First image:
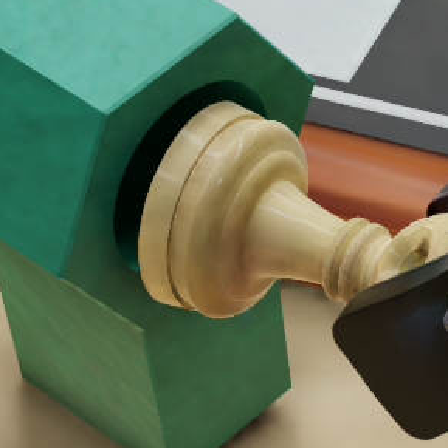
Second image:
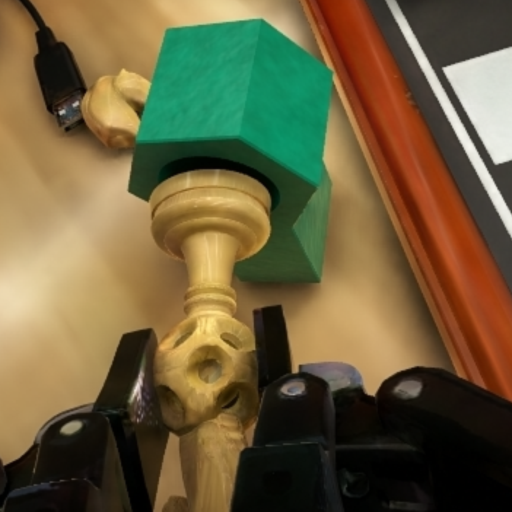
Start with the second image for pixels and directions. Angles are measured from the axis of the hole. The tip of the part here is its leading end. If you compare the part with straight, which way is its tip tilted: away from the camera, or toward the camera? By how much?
Away from the camera, 5.9 degrees

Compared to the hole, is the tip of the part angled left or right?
Left.

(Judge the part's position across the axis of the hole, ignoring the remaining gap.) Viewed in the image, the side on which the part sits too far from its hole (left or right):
Left

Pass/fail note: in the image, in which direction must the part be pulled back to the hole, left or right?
Right

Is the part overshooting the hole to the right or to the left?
left

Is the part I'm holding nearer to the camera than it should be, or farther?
It's farther than it should be.

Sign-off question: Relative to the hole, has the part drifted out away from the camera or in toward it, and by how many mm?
Out away from the camera, 2.1 mm
